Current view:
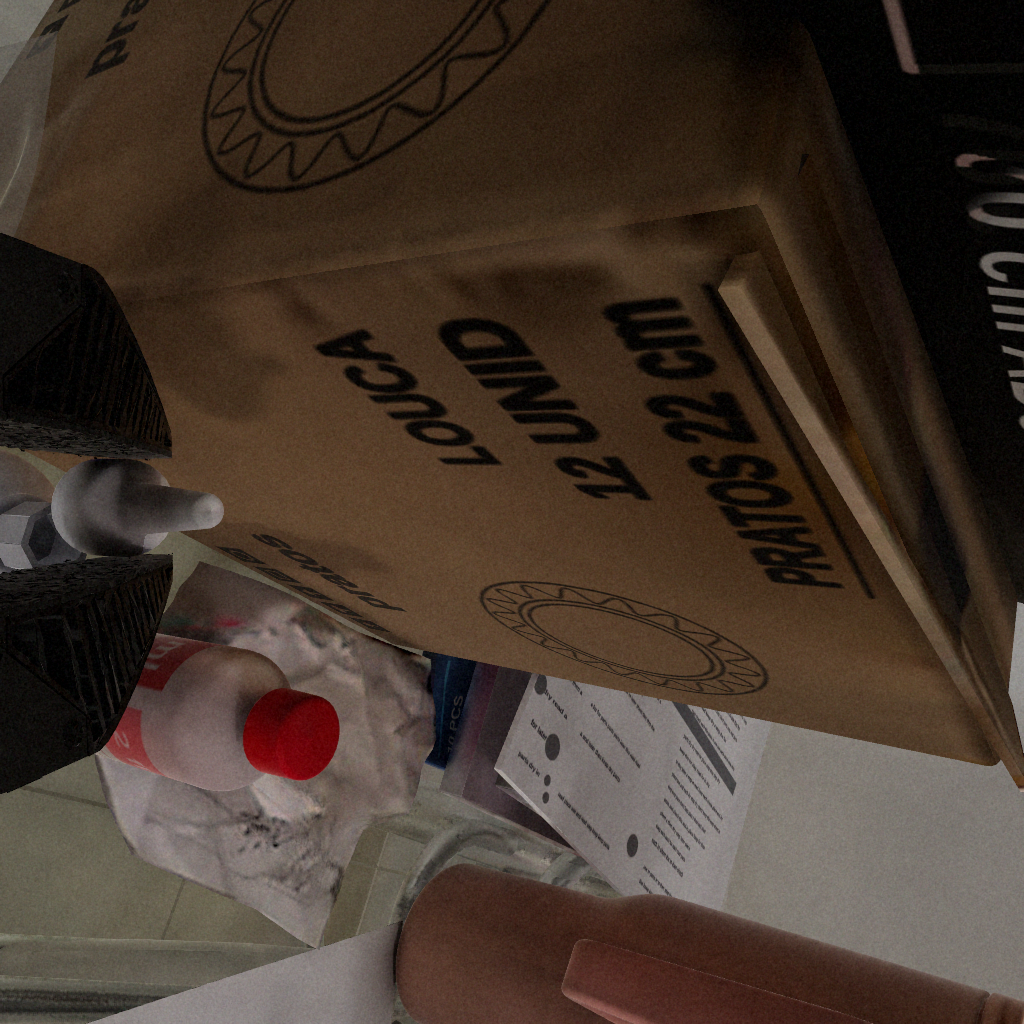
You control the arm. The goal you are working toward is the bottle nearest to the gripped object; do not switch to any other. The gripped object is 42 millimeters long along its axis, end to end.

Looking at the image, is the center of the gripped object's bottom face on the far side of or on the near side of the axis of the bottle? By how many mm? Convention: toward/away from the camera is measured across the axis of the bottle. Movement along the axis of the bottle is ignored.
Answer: Far side, 4.7 mm
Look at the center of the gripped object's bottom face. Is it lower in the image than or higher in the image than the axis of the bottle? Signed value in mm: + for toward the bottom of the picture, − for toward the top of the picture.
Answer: -7.2
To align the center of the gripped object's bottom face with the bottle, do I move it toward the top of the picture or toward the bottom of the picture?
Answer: Down
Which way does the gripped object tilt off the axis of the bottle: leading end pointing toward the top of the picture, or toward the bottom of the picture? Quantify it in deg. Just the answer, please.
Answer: 0°
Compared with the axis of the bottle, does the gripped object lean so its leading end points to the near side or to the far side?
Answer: Far side
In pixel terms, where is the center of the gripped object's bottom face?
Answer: (98, 507)
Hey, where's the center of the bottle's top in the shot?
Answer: (57, 539)
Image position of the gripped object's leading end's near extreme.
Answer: (48, 502)
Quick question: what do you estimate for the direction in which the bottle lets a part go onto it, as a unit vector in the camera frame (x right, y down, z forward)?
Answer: [-0.82, -0.03, 0.58]
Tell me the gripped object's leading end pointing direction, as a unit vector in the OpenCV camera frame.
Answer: [-0.75, -0.02, 0.66]
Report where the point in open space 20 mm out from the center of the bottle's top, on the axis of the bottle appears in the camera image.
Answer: (114, 545)
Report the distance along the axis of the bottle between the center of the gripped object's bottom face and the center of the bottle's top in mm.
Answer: 5.7 mm
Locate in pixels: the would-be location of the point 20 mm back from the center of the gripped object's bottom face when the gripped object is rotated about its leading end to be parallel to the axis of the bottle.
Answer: (158, 510)
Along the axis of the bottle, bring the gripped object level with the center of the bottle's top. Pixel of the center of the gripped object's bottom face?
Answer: (82, 506)
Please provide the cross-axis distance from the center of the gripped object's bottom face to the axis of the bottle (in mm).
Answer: 8.5 mm
